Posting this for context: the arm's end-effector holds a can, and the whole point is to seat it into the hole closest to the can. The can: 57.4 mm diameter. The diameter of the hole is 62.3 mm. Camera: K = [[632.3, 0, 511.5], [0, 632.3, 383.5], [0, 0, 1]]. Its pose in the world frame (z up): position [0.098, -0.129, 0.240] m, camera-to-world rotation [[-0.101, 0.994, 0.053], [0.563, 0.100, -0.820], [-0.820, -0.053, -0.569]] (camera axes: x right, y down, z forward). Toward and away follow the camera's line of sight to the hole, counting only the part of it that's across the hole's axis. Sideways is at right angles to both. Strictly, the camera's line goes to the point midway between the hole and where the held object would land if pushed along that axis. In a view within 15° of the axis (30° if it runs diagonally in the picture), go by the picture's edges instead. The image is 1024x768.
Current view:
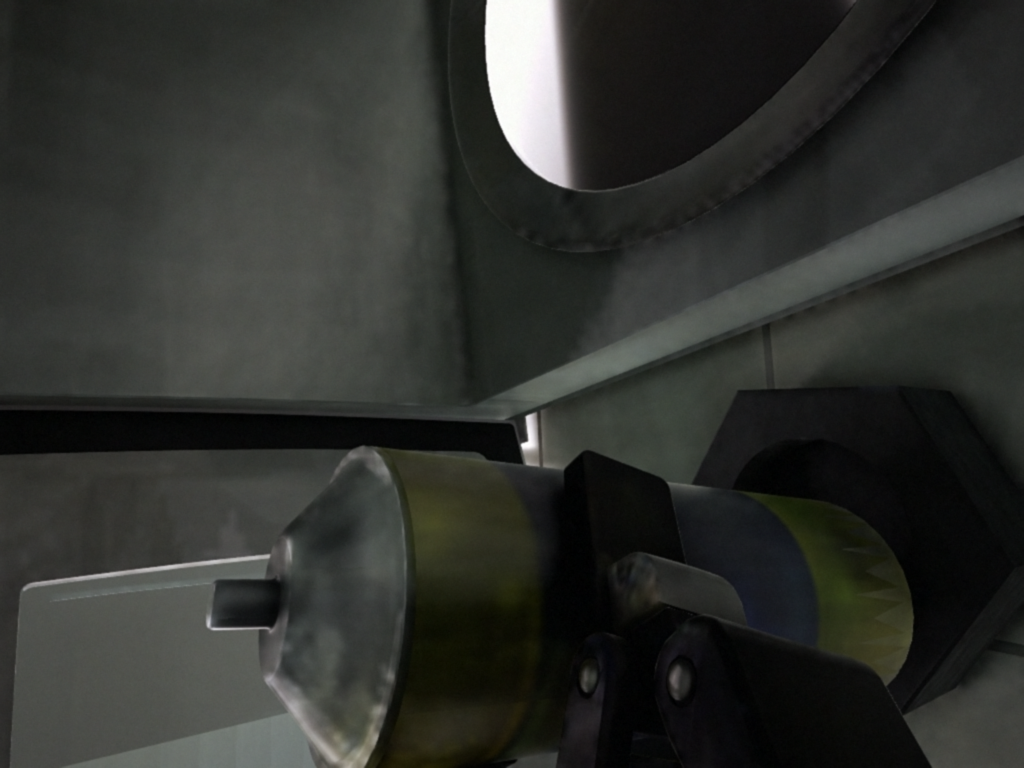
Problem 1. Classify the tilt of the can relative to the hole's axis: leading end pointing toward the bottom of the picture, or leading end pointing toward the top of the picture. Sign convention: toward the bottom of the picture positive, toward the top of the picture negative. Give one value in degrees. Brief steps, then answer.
Leading end at (811, 597)
50 mm back along its center line: (695, 598)
If it were straight, that would be at (702, 624)
The difference has a component of 27.3 px toward the top of the picture
At about 4.26 px/mm, that's 27.3 / 4.26 = 6.4 mm
Its tail end leans asin(6.4 / 50) = 7° that way, so its leading end points toward the bottom of the picture
Answer: 7

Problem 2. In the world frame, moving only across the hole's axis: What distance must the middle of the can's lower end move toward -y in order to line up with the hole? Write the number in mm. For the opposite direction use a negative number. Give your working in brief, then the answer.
Move toward the bottom of the picture ≈ -18.4 mm, along [0.88, 0.48, 0.00]
Move away from the viewer ≈ 3.5 mm, along [0.48, -0.88, 0.00]
y: -18.4 × 0.48 + 3.5 × -0.88 = -11.9 mm
Answer: 11.9

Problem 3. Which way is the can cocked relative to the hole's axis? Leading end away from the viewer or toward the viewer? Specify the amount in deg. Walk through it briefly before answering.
If it were straight, the can would be seen about 32° from end-on
It's seen about 33° from end-on
Its tail end leans 33 - 32 = 1° away from the viewer, so its leading end points toward the viewer
Answer: Toward, 1°

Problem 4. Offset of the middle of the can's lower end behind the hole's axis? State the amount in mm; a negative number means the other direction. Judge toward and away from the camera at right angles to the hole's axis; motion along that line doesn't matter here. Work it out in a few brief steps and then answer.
Leading end at (811, 597), hole at (808, 533)
Gap along the axis ≈ 15.2 mm
Pushed straight in, it lands at (838, 590)
Its miss has a component of 10.1 px toward the viewer
Scale that way ≈ 2.91 px/mm
Offset = 10.1 / 2.91 = 3.5 mm
Answer: -3.5

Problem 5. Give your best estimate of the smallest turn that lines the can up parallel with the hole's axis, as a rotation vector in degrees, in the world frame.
[-4, 6, 0]

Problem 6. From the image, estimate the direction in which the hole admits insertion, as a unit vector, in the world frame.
[0.00, 0.00, -1.00]

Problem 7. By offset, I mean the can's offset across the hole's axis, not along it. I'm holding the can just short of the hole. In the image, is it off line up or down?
down

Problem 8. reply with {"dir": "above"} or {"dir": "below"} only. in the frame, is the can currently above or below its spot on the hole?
{"dir": "below"}
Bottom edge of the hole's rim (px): (843, 635)
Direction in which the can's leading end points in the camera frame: [0.84, 0.17, 0.51]
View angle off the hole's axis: 31°
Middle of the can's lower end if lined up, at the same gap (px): (781, 537)
